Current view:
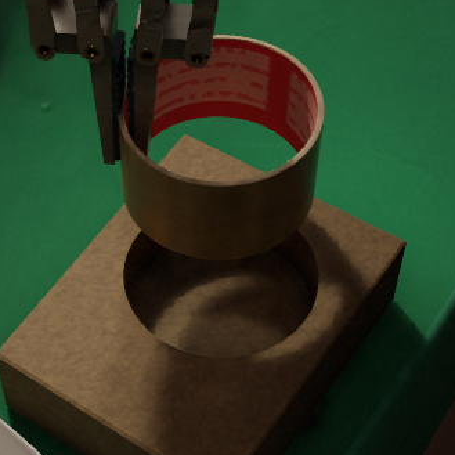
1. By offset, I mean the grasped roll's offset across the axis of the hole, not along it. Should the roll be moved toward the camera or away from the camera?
toward the camera
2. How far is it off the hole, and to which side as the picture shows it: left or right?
2 mm to the left
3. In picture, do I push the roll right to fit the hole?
Yes
